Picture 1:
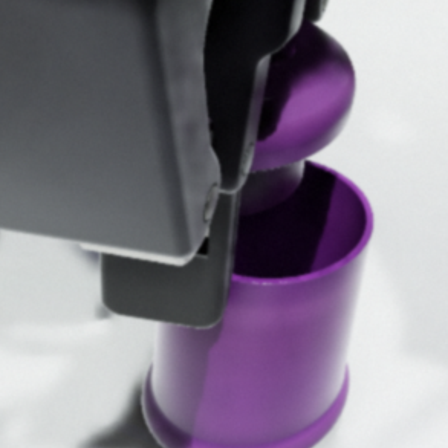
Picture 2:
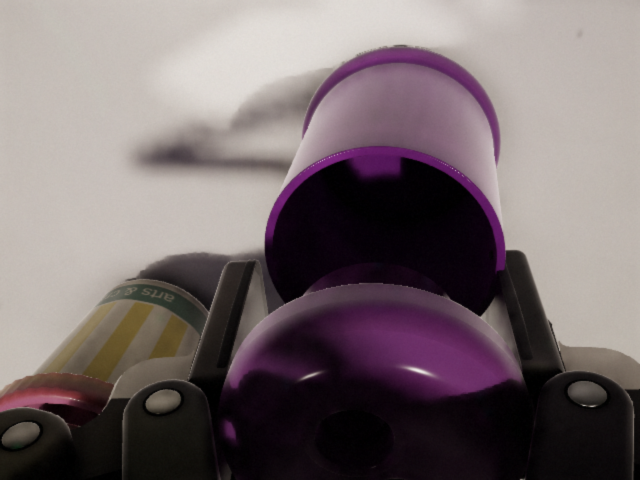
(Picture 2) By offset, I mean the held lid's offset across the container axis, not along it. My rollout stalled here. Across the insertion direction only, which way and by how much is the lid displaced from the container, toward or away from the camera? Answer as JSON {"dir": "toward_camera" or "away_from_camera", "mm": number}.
{"dir": "away_from_camera", "mm": 9.8}
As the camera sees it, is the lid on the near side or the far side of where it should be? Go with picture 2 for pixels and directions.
the far side
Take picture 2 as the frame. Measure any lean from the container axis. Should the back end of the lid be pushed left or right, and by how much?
Left, 4°
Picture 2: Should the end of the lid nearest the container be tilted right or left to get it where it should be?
right
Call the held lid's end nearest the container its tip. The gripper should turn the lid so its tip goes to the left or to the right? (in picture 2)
So the tip goes to the right.
